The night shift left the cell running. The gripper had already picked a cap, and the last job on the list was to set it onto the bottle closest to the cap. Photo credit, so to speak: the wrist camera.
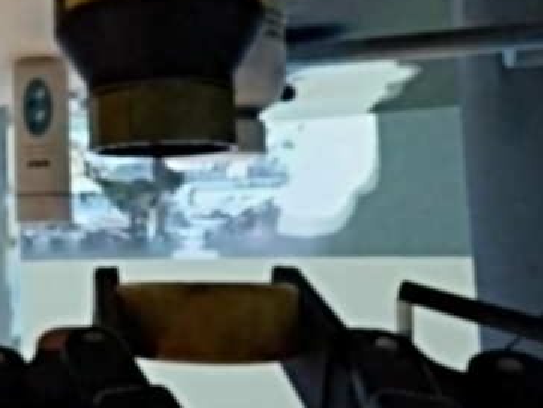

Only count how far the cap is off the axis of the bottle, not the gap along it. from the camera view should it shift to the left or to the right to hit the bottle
to the left
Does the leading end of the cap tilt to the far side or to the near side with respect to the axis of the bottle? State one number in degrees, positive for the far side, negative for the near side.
3.6
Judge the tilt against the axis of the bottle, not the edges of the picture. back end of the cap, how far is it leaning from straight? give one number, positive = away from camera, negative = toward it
-3.6°
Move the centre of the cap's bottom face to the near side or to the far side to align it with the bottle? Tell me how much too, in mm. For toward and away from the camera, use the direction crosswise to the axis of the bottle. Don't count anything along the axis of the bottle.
Can't tell exactly from this view: probably between 11.0 mm to the near side and 3.0 mm to the far side. I'd look again from closer, or from another side.
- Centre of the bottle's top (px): (162, 151)
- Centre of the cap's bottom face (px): (202, 282)
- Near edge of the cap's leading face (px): (205, 284)
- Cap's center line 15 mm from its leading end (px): (204, 347)
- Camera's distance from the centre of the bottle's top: 15.8 cm
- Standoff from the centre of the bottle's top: 31.4 mm
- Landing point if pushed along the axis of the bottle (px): (196, 150)
